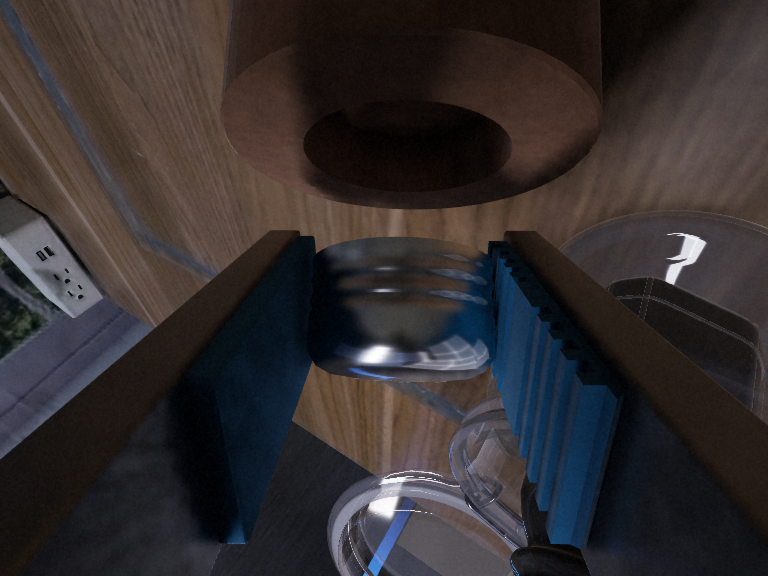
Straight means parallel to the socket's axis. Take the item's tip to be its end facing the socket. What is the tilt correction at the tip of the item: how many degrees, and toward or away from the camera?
6° toward the camera
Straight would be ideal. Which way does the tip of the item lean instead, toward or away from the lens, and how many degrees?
Away from the lens, 6°
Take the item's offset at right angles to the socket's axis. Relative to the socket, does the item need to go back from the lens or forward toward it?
Forward toward the lens, 9.1 mm.
